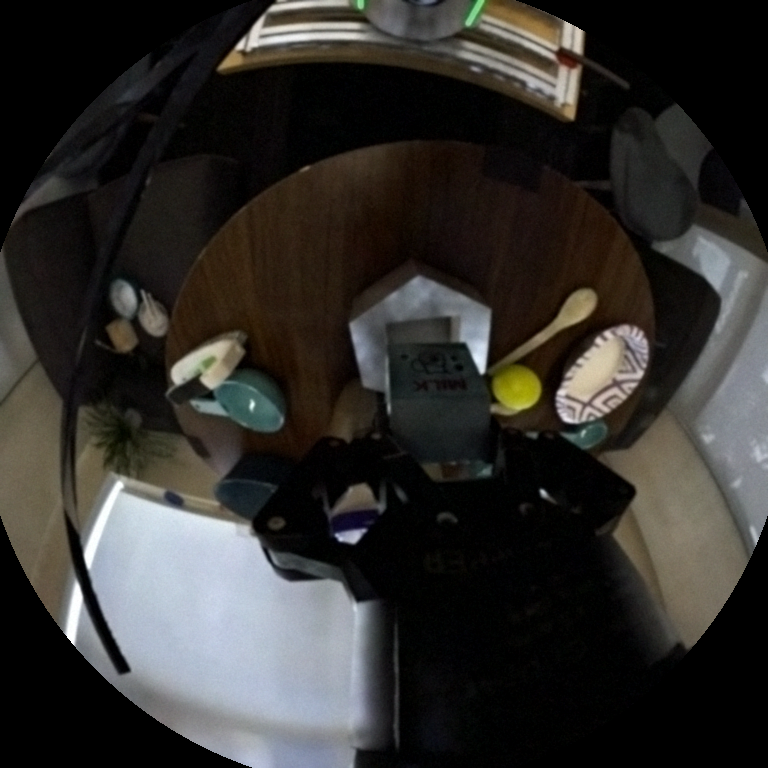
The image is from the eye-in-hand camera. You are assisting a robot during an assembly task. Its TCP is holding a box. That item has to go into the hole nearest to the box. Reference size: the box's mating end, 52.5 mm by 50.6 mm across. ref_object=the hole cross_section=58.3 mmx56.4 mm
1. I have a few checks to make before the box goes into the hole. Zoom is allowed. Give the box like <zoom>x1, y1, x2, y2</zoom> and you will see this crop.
<zoom>300, 250, 530, 480</zoom>
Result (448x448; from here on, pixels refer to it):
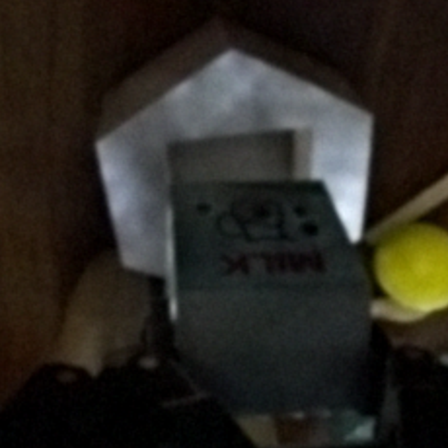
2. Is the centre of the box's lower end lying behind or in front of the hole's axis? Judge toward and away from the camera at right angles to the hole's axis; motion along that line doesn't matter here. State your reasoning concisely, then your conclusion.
Leading end at (240, 237), hole at (241, 195)
Gap along the axis ≈ 31.9 mm
Pushed straight in, it lands at (229, 187)
Its miss has a component of 9.8 px toward the viewer
Scale that way ≈ 2.04 px/mm
Offset = 9.8 / 2.04 = 4.8 mm
Final answer: in front
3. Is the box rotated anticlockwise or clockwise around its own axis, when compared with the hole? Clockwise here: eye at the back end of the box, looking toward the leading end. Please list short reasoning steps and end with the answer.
Across its leading end, its midline runs from (167, 238) to (311, 237)
Matched to the hole, that would run from (167, 245) to (312, 229)
So it's rolled about 7° clockwise
Final answer: clockwise
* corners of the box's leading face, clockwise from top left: (167, 177), (323, 177), (300, 288), (166, 291)
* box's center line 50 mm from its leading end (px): (263, 345)
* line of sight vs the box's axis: 39°
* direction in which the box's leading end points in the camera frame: [-0.03, -0.65, 0.76]
